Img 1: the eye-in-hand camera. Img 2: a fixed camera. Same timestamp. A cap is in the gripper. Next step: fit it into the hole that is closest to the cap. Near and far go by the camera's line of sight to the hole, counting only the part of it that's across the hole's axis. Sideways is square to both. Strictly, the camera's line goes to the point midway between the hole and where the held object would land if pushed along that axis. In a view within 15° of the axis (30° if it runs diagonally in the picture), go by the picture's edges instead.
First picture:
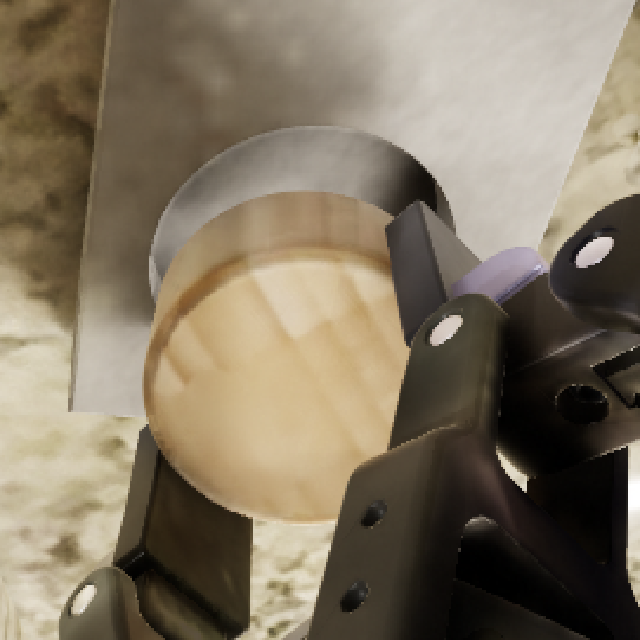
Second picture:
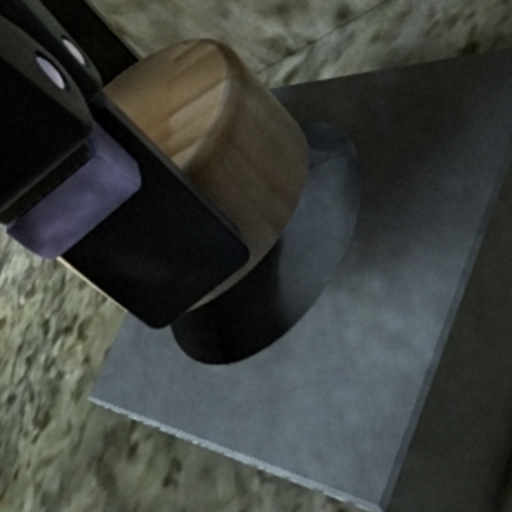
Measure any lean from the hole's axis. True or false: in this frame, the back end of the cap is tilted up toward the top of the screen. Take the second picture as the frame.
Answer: True

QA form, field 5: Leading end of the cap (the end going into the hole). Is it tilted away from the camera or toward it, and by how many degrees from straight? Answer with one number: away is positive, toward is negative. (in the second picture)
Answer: 3°

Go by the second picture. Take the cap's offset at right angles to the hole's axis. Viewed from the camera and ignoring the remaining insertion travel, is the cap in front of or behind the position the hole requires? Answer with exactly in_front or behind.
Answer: behind

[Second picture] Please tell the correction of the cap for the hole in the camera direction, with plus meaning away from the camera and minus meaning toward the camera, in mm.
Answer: -5.3 mm

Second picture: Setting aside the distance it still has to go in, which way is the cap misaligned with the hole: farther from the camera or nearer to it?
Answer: Farther
